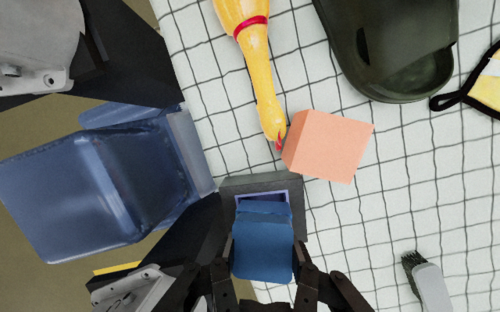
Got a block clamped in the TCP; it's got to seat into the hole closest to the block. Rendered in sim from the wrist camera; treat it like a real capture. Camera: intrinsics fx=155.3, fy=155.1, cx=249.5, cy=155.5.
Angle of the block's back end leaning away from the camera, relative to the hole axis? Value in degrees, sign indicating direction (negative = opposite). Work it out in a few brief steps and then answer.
Leading end at (264, 223)
50 mm back along its center line: (262, 247)
If it were straight, that would be at (266, 254)
The difference has a component of 7.2 px nearer to the camera
At about 0.85 px/mm, that's 7.2 / 0.85 = 8.5 mm
Its back end leans asin(8.5 / 50) = 10° that way, so its leading end points further from the camera
=> -10
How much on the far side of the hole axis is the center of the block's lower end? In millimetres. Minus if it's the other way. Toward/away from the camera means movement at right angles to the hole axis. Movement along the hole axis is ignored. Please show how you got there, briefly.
Leading end at (264, 223), hole at (264, 216)
Gap along the axis ≈ 9.6 mm
Pushed straight in, it lands at (264, 219)
Its miss has a component of 2.7 px further from the camera
Scale that way ≈ 0.65 px/mm
Offset = 2.7 / 0.65 = 4.2 mm
=> +4.2
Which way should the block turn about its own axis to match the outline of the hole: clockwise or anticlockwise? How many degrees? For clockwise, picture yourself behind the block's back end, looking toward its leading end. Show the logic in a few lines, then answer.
Across its leading end, its midline runs from (241, 221) to (288, 225)
Matched to the hole, that would run from (241, 225) to (287, 222)
So it's rolled about 8° clockwise
=> anticlockwise, 8°
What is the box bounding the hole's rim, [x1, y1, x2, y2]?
[237, 192, 289, 238]
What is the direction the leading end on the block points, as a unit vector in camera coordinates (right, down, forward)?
[0.14, -0.04, 0.99]
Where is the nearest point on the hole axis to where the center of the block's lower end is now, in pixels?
(264, 220)
